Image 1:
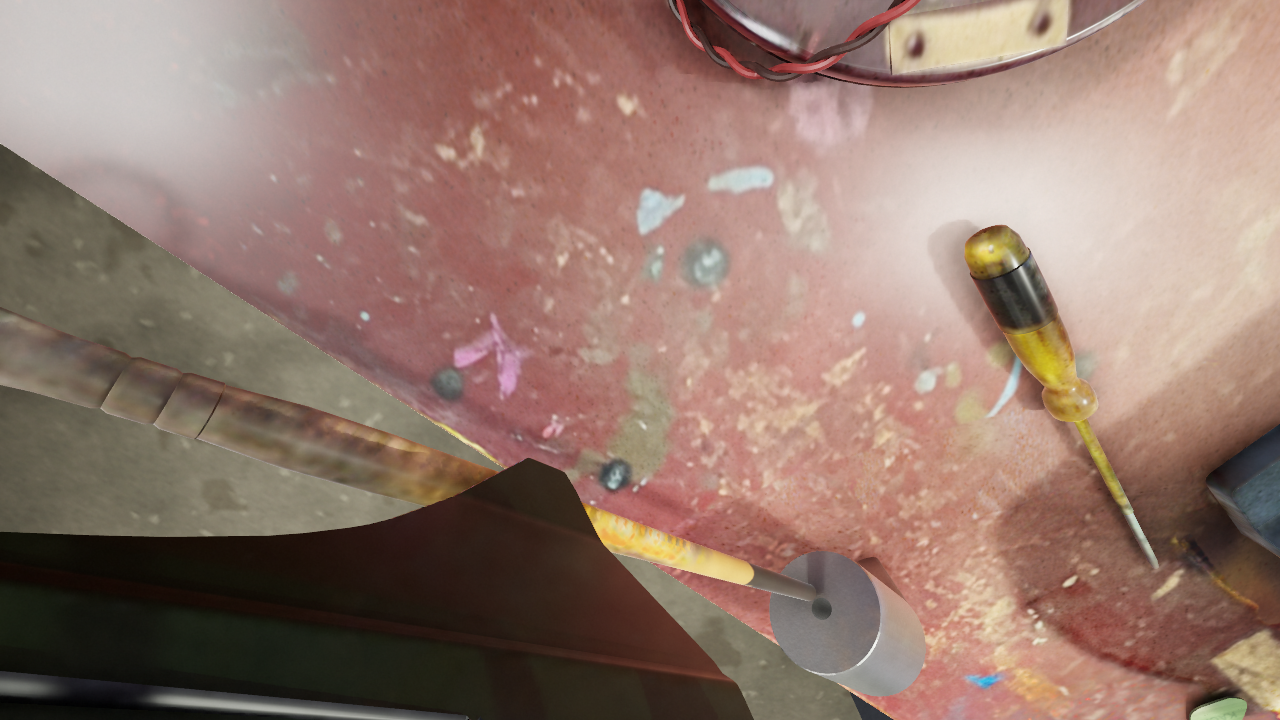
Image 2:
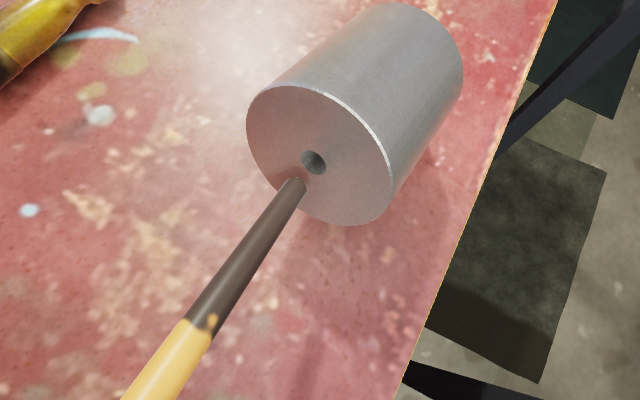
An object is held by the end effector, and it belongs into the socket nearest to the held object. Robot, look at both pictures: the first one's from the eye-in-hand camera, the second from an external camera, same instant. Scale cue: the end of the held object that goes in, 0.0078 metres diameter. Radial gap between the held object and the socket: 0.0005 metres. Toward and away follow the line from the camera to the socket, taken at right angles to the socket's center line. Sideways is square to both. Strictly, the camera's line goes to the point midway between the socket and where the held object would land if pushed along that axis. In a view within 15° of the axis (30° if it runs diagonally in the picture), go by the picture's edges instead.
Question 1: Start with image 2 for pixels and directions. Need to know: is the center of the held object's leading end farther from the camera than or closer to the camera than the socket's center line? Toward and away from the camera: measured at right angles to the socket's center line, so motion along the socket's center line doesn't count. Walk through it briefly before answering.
Image 2: leading end at x=299, y=182, socket at x=313, y=163
Image 1: leading end at x=811, y=593, socket at x=821, y=608
Let g be the gap along the axis, d the offset away from image 2's camera, and s the offset to the right in image 2
s ≈ 0.8 mm
In image 2 it looks 7.0 mm out along the axis: 0.78 g + 0.63 d = 7.0
In image 1 it looks -3.3 mm across the axis (down is positive): -0.7 d + 0.72 s = -3.3
Solving: g = 4.5 mm, d = 5.5 mm
Answer: Farther
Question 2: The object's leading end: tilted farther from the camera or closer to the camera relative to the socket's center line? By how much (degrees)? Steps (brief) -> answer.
Leading end at x=299, y=182
50 mm back along its center line: x=198, y=326
If it were straight, that would be at x=177, y=317
The difference has a component of 4.3 px closer to the camera
At about 1.11 px/mm, that's 4.3 / 1.11 = 3.9 mm
Its rear end leans asin(3.9 / 50) = 4° that way, so its leading end points farther from the camera
Answer: 4° farther
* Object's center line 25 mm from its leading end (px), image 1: x=780, y=583
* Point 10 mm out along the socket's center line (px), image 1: x=811, y=602
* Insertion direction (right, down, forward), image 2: [0.52, -0.63, 0.58]
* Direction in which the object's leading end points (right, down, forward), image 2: [0.41, -0.65, 0.64]
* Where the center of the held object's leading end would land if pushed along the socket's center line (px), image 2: x=307, y=173
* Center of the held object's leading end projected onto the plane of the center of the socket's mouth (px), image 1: x=815, y=595
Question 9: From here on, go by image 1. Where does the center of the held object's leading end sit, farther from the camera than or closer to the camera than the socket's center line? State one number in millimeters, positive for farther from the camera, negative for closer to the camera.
4.7
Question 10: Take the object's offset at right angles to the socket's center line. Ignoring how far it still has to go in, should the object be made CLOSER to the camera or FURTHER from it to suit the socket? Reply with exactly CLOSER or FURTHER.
CLOSER
